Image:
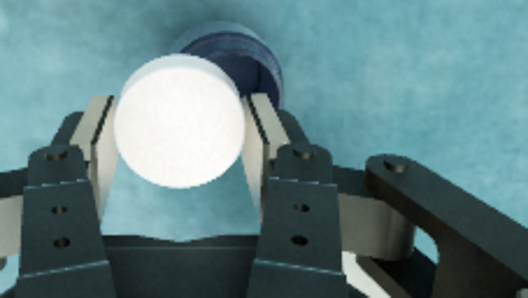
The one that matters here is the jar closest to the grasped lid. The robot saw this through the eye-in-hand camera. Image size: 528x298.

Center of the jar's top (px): (230, 101)
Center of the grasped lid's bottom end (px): (179, 114)
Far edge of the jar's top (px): (245, 149)
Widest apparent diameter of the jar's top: 111 px
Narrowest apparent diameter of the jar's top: 101 px
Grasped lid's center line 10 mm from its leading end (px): (179, 127)
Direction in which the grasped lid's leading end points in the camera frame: [0.00, -0.31, 0.95]
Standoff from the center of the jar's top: 2.2 mm
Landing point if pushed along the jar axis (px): (179, 111)
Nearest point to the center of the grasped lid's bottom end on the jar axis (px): (231, 103)
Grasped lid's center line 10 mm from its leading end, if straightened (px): (182, 126)
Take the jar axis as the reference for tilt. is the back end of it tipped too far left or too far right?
left
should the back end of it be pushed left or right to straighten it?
right
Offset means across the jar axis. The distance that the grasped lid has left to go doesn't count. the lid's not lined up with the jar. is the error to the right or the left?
to the left
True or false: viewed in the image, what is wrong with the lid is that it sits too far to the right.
False
